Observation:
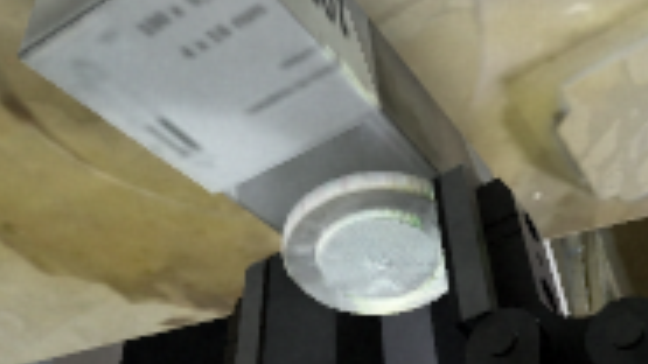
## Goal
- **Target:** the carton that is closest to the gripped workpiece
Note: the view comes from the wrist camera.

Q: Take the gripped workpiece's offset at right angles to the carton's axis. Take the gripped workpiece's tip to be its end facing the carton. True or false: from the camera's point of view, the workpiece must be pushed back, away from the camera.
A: True
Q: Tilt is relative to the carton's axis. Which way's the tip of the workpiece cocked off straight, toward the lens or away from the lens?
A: Away
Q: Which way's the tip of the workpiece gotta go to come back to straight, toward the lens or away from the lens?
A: Toward
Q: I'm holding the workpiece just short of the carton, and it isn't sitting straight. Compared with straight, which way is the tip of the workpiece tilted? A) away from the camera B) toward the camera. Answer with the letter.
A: A
